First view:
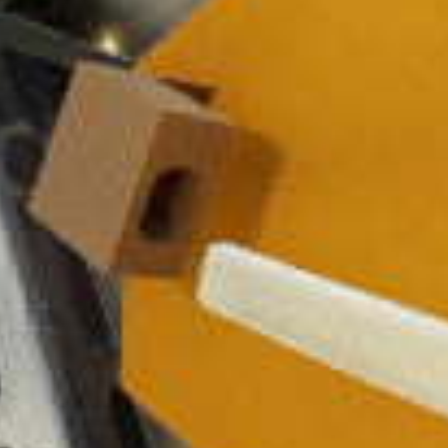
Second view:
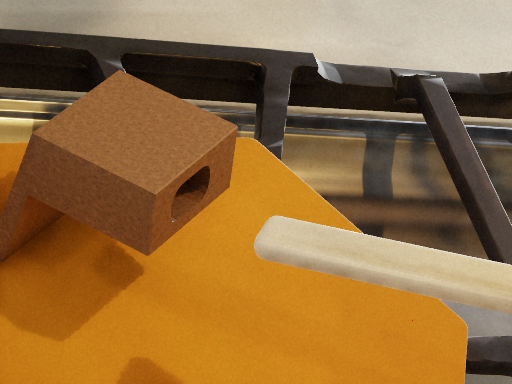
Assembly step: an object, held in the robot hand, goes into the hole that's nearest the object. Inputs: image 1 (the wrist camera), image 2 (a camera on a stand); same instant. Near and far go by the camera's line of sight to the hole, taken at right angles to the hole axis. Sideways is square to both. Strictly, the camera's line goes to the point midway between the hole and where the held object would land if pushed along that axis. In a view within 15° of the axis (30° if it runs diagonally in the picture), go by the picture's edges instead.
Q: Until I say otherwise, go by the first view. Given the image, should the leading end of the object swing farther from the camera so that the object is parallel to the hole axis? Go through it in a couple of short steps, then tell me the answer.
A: If it were straight, the object would be seen about 43° from end-on
It's seen about 33° from end-on
Its rear end leans 43 - 33 = 10° closer to the camera, so its leading end points farther from the camera
=> no
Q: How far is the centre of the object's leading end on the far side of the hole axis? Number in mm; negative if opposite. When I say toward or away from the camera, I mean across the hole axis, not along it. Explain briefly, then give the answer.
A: The first view: leading end at [211, 272], hole at [169, 205]
The second view: leading end at [259, 235], hole at [190, 193]
Let g be the gap along the axis, d the offset away from the first view's camera, and s the offset downward in the first view
s ≈ 7.1 mm
In the first view it looks 17.0 mm out along the axis: 0.64 g + 0.77 d - 0.01 s = 17.0
In the second view it looks 22.6 mm out along the axis: 0.92 g + 0.13 d - 0.37 s = 22.6
Solving: g = 27.5 mm, d = -0.7 mm
=> -0.7
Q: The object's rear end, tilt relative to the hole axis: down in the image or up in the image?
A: up
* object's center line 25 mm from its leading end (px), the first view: [269, 295]
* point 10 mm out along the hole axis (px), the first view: [191, 220]
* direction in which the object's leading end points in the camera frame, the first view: [-0.63, -0.04, 0.78]
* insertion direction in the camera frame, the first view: [-0.66, -0.26, 0.71]
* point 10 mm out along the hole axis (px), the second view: [219, 208]
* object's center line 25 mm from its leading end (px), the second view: [344, 254]
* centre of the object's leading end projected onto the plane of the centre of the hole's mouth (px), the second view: [179, 195]
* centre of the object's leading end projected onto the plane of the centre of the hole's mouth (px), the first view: [150, 227]
